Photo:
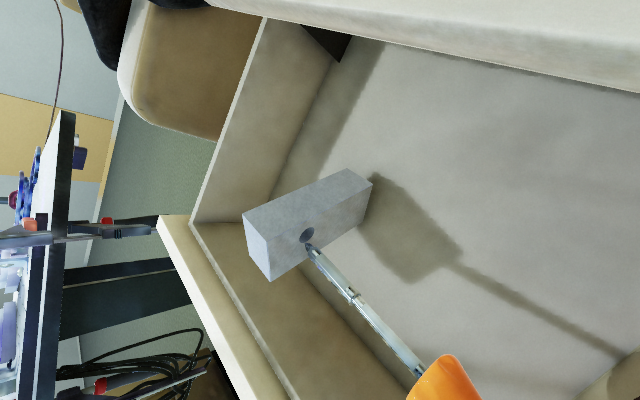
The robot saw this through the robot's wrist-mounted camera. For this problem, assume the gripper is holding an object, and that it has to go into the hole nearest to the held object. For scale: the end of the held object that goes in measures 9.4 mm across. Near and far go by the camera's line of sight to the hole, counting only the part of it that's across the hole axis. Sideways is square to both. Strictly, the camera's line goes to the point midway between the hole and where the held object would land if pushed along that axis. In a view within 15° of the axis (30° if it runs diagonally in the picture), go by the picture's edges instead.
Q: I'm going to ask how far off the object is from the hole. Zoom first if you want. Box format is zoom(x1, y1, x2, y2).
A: zoom(250, 190, 350, 290)
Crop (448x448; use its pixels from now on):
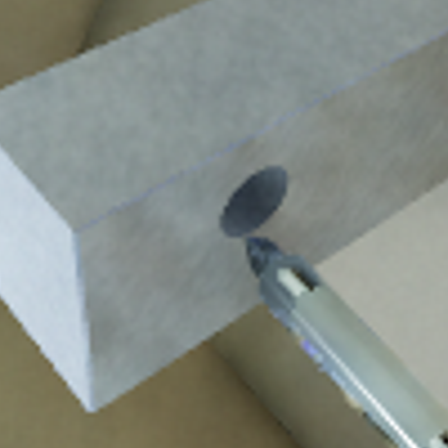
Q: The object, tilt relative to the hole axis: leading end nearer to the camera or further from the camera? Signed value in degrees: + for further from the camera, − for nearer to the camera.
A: 12
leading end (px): (246, 238)
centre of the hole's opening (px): (255, 202)
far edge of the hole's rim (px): (270, 217)
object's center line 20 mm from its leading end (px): (311, 310)
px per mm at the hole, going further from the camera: 2.9
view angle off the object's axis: 49°
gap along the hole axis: 2.6 mm
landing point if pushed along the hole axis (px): (236, 228)
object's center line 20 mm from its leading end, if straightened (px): (325, 316)
